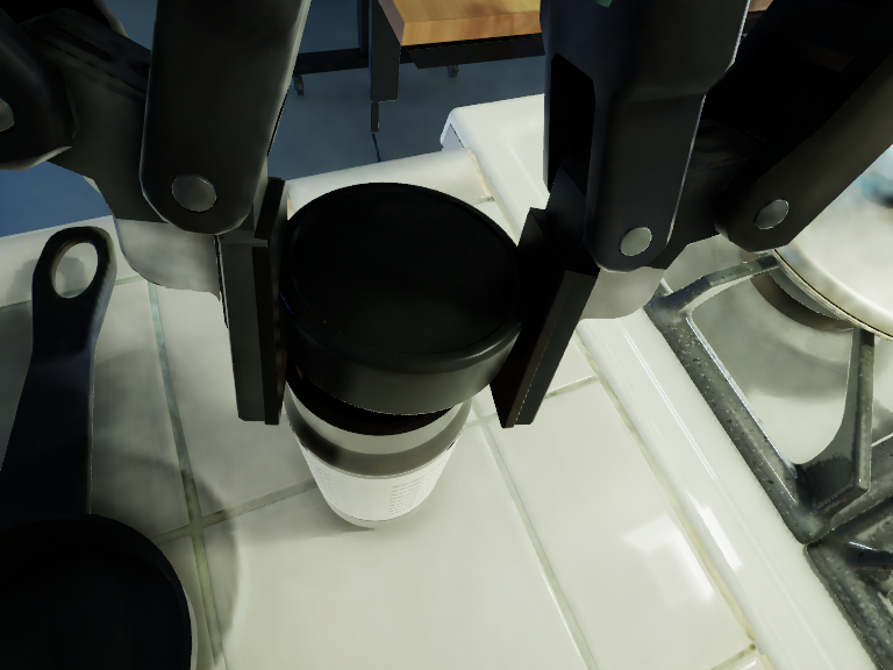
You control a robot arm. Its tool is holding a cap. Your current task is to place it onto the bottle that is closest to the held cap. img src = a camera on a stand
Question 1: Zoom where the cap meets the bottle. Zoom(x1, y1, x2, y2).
zoom(150, 90, 580, 520)
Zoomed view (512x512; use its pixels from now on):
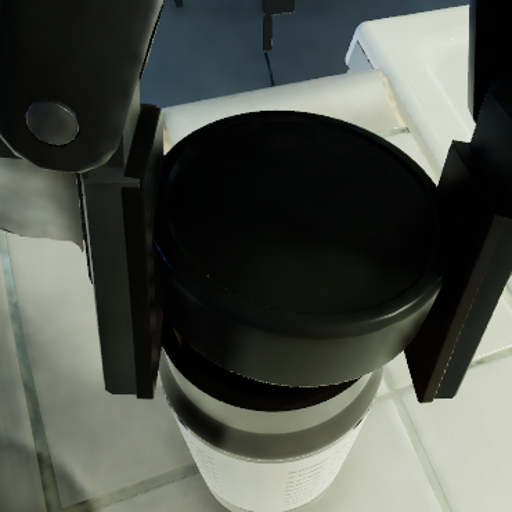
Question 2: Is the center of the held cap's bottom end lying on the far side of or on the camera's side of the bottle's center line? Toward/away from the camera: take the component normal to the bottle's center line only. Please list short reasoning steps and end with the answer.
Leading end at [296, 265], bottle at [276, 297]
Gap along the axis ≈ 6.5 mm
Pushed straight on, it lands at [294, 284]
Its miss has a component of 13.7 px away from the camera
Scale that way ≈ 5.19 px/mm
Offset = 13.7 / 5.19 = 2.6 mm
Answer: far side
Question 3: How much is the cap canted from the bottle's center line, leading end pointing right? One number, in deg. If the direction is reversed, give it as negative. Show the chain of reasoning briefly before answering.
Leading end at [296, 265]
10 mm back along its center line: [304, 221]
If it were straight, that would be at [299, 229]
The difference has a component of 5.1 px right
At about 6.83 px/mm, that's 5.1 / 6.83 = 0.7 mm
Its tail end leans asin(0.7 / 10) = 4° that way, so its leading end points left
Answer: -4
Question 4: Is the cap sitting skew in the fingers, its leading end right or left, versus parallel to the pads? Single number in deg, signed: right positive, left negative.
0
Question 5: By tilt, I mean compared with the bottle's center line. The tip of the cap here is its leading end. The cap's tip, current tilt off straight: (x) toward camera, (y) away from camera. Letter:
x
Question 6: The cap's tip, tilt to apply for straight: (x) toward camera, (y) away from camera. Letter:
y
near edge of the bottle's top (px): [268, 413]
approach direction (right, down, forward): [-0.13, 0.48, 0.87]
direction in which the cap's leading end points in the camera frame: [-0.20, 0.60, 0.77]
